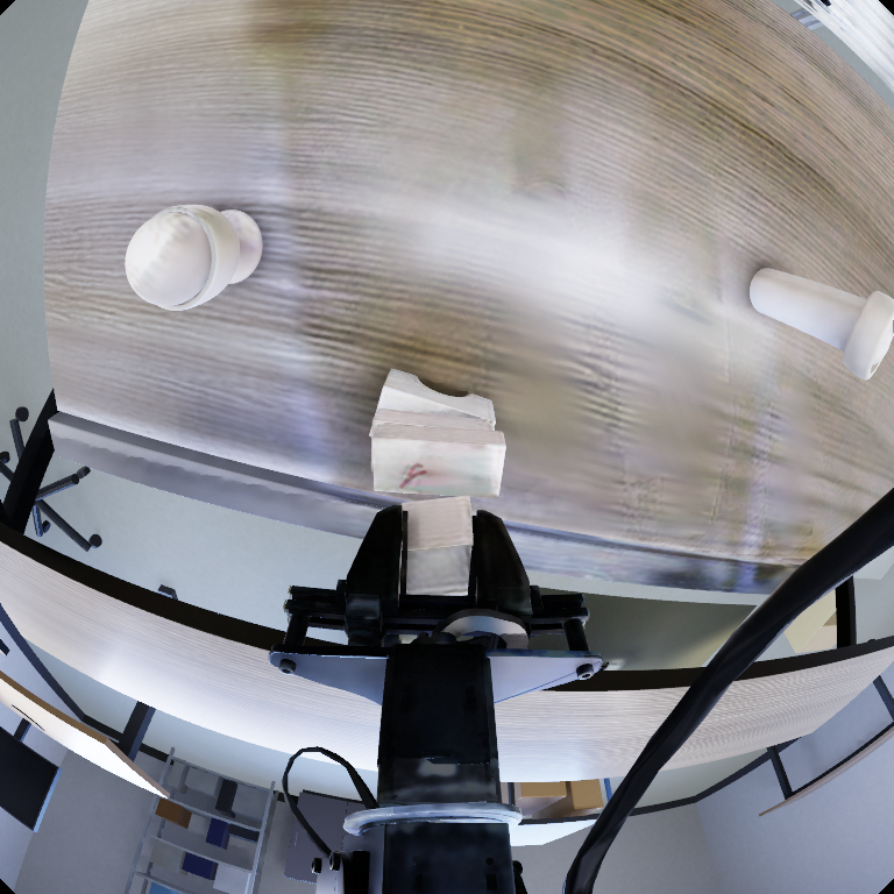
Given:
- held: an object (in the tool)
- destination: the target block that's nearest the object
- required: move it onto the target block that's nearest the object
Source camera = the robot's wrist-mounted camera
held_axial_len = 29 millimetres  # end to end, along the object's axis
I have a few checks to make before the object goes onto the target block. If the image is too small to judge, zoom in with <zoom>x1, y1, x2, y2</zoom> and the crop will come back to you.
<zoom>280, 390, 550, 660</zoom>
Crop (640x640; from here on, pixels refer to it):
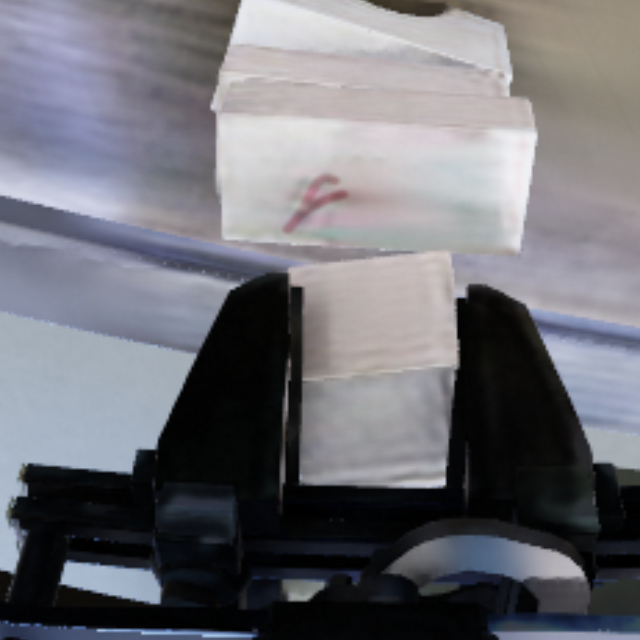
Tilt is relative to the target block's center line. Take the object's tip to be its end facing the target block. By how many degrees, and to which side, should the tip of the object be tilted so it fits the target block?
2° to the right
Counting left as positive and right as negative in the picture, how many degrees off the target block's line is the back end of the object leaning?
-2°
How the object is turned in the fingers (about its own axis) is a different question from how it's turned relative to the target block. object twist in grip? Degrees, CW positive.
-11°
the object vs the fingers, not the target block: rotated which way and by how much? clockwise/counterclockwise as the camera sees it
counterclockwise, 11°
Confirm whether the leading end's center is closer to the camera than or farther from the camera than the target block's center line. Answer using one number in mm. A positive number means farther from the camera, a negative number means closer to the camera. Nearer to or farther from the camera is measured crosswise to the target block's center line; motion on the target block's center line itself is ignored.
+13.0
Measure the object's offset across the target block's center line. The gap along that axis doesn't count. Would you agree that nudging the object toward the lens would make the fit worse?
No
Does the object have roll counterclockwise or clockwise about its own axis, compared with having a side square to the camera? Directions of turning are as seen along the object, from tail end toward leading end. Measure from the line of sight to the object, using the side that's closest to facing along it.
counterclockwise
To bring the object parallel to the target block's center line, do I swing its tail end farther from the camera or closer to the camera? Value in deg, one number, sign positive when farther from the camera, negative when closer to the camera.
-1
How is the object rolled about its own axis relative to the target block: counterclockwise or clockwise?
counterclockwise
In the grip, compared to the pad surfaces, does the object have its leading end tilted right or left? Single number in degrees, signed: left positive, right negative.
0
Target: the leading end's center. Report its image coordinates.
(378, 317)
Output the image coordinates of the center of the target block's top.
(373, 189)
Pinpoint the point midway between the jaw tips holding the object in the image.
(373, 339)
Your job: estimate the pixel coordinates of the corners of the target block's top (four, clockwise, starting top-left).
(216, 113), (538, 132), (519, 259), (221, 241)
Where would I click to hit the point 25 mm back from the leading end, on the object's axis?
(378, 418)
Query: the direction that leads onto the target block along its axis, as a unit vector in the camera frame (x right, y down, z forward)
[0.02, -0.49, 0.87]
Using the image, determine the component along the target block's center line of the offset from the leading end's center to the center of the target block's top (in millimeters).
22.6 mm
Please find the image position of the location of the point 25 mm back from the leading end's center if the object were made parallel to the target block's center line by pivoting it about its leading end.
(373, 415)
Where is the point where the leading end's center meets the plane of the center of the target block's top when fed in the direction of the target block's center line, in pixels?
(382, 245)
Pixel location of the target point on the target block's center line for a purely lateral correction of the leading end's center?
(368, 259)
